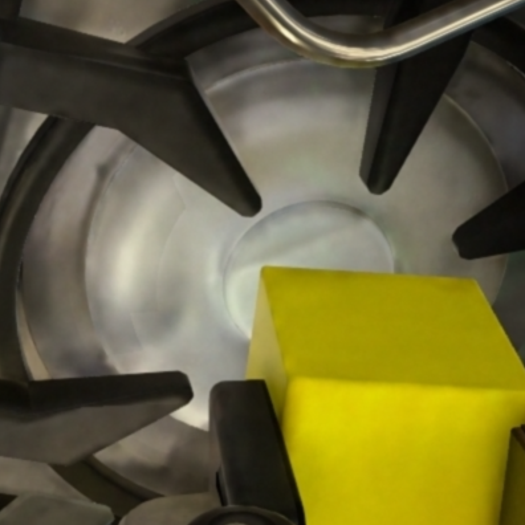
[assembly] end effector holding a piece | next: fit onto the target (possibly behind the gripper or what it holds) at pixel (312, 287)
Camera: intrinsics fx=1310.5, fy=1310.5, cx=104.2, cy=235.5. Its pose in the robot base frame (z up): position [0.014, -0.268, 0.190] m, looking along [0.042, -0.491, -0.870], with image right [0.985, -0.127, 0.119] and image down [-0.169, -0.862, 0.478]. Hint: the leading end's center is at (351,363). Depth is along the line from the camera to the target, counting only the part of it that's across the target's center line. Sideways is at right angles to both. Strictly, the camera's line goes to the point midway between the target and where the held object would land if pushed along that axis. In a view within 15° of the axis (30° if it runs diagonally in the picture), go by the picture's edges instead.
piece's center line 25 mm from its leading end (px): (387,470)
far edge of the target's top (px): (343,347)
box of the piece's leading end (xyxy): [235, 263, 476, 456]
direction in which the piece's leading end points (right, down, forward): [0.00, -0.43, 0.90]
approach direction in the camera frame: [-0.12, -0.48, 0.87]
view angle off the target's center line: 34.8°
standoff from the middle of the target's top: 47.4 mm
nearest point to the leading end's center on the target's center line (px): (396,454)
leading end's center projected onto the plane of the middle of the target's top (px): (273,207)

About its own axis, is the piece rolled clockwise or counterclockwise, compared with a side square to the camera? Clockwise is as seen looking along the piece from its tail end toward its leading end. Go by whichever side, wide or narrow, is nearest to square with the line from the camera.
clockwise

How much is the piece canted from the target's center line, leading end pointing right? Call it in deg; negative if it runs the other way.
+4.5

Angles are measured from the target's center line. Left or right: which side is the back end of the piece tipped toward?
Left

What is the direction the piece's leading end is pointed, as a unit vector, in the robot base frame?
[0.11, -0.07, -0.99]

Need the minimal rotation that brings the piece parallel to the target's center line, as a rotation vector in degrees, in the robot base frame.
[4, 6, 0]

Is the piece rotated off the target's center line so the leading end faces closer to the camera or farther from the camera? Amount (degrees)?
farther, 5.9°

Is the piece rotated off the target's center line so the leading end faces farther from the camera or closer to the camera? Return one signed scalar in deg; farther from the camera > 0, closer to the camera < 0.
+5.9

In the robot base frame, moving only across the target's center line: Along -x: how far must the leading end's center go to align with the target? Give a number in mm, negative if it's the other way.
-6.0

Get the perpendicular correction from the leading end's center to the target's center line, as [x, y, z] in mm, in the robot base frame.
[6.0, -17.6, 0.0]

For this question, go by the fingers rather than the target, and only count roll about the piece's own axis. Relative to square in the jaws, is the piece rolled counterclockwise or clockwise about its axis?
clockwise

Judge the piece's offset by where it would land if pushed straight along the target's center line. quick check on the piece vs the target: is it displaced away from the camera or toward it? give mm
toward the camera, 18.6 mm
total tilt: 7.4°
